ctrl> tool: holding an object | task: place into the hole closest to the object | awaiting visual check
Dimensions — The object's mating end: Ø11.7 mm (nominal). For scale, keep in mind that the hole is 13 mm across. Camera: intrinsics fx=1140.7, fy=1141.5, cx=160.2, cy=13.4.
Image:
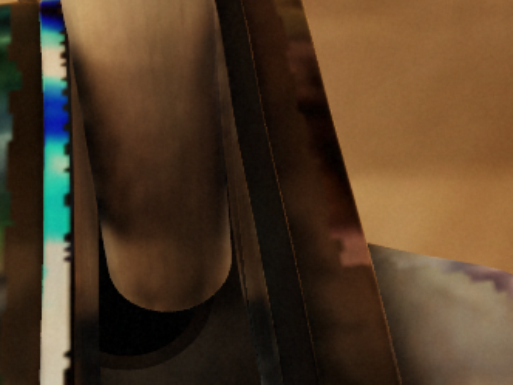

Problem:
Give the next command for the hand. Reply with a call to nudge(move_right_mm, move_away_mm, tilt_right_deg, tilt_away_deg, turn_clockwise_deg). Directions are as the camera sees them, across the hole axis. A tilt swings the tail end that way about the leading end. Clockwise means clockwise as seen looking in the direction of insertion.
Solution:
nudge(-4.0, -1.5, -1, -9, 0)
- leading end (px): (170, 264)
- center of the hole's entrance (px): (130, 290)
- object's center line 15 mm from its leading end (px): (156, 152)
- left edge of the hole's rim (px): (61, 302)
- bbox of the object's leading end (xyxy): [108, 217, 231, 315]
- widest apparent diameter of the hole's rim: 139 px
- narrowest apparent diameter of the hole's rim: 124 px
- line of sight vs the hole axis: 29°
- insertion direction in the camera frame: [0.07, 0.67, 0.74]
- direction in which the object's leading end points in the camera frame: [0.08, 0.78, 0.62]
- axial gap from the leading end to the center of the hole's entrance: 0.9 mm
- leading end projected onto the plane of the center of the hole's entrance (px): (170, 269)
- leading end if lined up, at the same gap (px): (130, 285)
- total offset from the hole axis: 4.3 mm
